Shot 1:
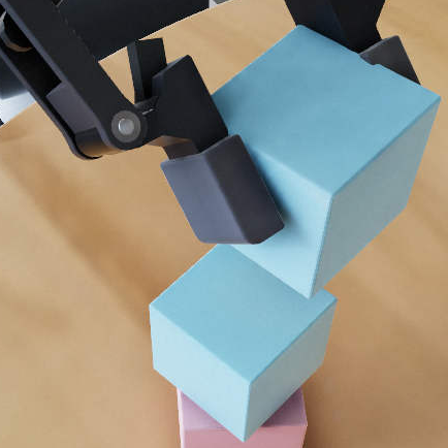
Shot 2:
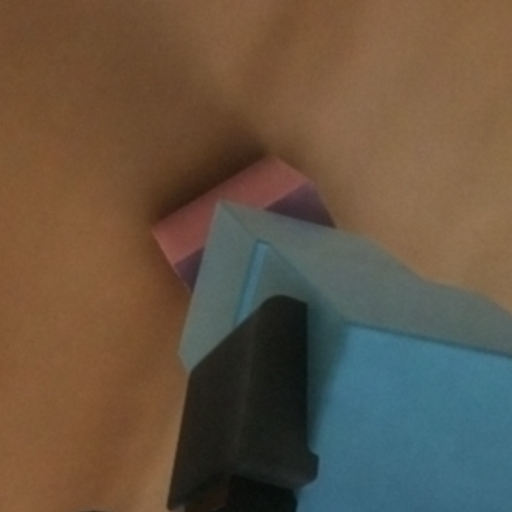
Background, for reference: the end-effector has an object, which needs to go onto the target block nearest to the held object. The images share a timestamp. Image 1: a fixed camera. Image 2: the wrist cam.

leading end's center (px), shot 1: (296, 212)
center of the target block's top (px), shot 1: (242, 301)
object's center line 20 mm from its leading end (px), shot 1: (308, 143)
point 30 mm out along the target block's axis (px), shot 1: (248, 218)
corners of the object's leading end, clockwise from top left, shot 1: (188, 217), (284, 135), (406, 208), (309, 301)
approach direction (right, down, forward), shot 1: [0.13, 0.58, 0.81]
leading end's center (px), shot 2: (347, 378)
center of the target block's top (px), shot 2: (320, 348)
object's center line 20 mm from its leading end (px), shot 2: (404, 445)
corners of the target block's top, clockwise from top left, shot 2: (255, 238), (430, 280), (376, 443), (206, 420)
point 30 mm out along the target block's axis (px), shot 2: (387, 427)
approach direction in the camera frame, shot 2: [-0.39, -0.37, 0.84]
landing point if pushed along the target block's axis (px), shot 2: (286, 307)
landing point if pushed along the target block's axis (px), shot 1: (283, 294)
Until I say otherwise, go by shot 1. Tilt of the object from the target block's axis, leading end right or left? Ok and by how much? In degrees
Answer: 1° left
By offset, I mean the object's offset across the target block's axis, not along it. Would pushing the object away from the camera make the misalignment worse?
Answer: Yes
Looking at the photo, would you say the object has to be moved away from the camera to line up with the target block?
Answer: No
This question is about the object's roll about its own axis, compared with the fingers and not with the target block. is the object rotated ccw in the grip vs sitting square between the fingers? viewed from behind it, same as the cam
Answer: yes
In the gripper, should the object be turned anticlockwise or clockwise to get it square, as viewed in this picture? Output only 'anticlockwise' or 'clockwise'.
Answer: clockwise
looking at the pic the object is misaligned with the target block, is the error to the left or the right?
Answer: to the right
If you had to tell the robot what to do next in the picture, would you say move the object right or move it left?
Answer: I'd say move it left.
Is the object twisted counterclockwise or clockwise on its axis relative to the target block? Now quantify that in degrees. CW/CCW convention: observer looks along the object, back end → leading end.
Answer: 0°
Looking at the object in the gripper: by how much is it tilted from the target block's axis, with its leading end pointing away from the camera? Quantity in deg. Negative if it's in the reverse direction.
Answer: 0
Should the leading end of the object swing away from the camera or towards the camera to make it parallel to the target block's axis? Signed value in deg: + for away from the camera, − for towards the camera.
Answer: 0
